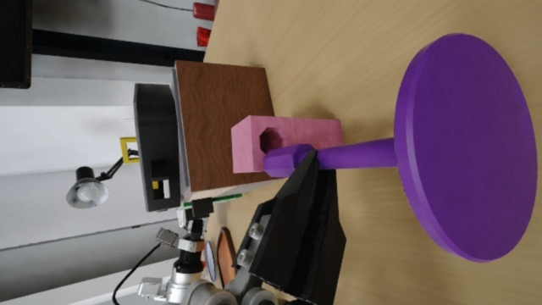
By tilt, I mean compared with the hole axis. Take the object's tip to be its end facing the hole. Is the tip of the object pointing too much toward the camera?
No
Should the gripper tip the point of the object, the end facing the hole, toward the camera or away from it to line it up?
Toward the camera
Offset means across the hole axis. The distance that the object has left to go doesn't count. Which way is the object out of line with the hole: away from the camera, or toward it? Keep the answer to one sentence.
It is out of line toward the camera.
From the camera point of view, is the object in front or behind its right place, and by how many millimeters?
In front, 4 mm
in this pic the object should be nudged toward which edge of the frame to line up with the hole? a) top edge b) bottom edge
a
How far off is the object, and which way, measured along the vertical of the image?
14 mm toward the bottom
